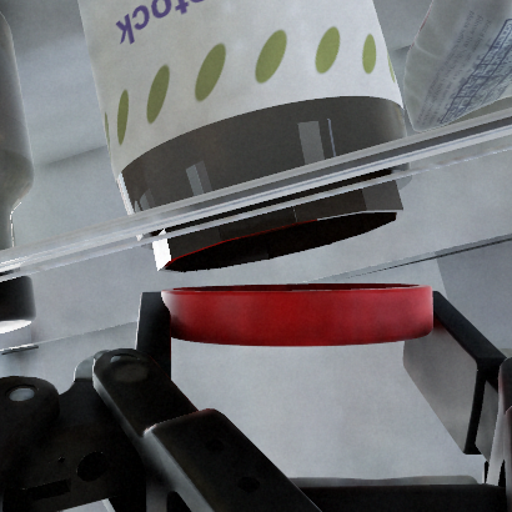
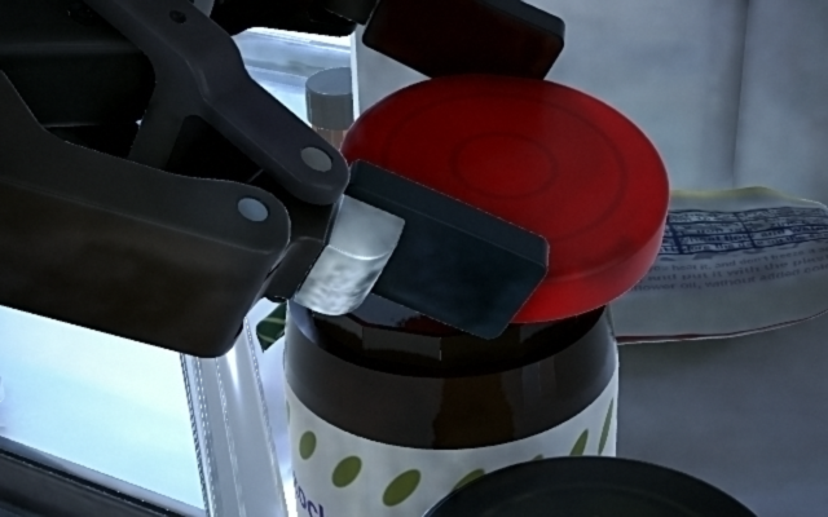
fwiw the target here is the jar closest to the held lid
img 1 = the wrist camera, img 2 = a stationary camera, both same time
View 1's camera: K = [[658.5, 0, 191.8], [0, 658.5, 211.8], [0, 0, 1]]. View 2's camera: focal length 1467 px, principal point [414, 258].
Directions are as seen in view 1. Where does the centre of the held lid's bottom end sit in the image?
[292, 286]
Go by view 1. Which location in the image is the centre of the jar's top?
[280, 245]
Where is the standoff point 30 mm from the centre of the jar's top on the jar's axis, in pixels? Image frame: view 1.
[310, 376]
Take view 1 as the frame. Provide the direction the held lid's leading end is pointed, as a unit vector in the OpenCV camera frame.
[-0.02, -1.00, 0.09]
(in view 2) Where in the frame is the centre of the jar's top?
[446, 255]
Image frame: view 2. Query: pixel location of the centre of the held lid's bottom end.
[498, 209]
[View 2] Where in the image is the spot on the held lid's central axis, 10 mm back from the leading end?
[503, 169]
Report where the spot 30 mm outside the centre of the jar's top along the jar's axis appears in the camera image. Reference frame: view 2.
[442, 118]
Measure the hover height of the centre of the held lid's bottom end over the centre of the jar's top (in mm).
9.3
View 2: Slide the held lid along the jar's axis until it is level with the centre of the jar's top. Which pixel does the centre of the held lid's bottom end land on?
[498, 250]
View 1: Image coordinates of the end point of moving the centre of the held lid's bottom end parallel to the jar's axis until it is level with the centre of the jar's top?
[284, 249]
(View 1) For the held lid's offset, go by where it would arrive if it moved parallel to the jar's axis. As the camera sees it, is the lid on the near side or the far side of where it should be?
the far side
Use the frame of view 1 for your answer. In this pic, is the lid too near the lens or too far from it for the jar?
Too far
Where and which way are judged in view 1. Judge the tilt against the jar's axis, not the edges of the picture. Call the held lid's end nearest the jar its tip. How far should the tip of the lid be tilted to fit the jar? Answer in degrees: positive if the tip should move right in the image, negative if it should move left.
-11°
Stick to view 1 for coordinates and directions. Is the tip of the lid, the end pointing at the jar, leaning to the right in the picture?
Yes
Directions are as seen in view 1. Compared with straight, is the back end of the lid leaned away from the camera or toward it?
Away from the camera
